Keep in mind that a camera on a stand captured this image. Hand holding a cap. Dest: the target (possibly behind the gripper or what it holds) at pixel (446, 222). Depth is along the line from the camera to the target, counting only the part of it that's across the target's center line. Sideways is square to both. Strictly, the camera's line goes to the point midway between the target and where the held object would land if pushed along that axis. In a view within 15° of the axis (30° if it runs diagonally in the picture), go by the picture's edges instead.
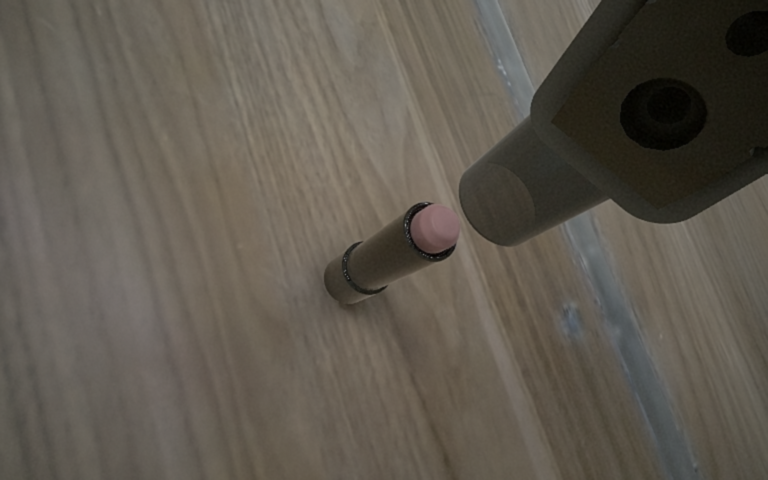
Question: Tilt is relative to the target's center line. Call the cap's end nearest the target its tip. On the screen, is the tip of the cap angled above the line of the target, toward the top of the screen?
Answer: No
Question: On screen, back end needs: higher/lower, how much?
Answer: Lower, 4°
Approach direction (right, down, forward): [-0.42, 0.28, 0.86]
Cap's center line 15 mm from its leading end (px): (552, 166)
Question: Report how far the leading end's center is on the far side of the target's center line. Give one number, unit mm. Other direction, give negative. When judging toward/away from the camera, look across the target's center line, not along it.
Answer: -1.7
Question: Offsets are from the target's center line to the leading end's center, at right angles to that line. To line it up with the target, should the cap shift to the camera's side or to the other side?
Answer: the other side
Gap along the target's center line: 19.4 mm
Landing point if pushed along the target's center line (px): (445, 231)
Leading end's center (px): (498, 202)
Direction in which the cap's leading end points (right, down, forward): [-0.38, 0.34, 0.86]
